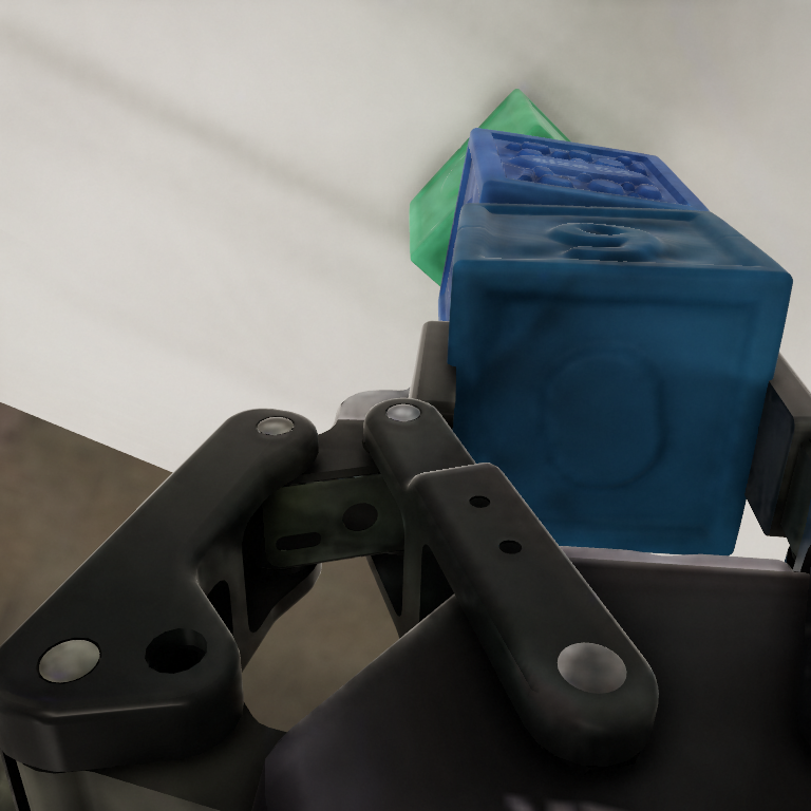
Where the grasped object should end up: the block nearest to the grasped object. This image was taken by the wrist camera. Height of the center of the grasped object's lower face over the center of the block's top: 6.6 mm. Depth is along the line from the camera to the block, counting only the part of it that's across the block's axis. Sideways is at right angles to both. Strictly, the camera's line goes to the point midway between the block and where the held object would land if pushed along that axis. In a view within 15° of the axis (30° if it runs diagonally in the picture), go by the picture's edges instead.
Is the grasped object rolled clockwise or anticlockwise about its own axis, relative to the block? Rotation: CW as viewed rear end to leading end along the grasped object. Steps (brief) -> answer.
Across its leading end, its midline runs from (454, 317) to (694, 329)
Matched to the block, that would run from (456, 302) to (690, 344)
So it's rolled about 8° anticlockwise
So: Anticlockwise
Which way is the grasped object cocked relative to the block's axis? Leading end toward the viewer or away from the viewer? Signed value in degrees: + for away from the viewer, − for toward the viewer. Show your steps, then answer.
If it were straight, the grasped object would be seen about 28° from end-on
It's seen about 19° from end-on
Its rear end leans 28 - 19 = 9° toward the viewer, so its leading end points away from the viewer
So: 9
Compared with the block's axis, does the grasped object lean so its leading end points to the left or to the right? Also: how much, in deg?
1° right
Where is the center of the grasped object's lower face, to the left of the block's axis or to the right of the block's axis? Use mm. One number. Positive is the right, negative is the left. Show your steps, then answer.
Leading end at (573, 323), block at (572, 309)
Gap along the axis ≈ 6.6 mm
Pushed straight on, it lands at (569, 311)
Its miss has a component of 3.8 px to the left
Scale that way ≈ 4.3 px/mm
Offset = 3.8 / 4.3 = 0.9 mm
So: -0.9
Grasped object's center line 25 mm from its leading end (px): (585, 361)
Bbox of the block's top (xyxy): [441, 180, 720, 419]
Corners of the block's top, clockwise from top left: (483, 180), (720, 217), (648, 419), (441, 390)
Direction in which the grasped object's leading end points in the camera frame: [0.08, -0.40, 0.91]
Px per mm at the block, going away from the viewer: 3.8
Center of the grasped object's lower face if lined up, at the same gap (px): (576, 321)
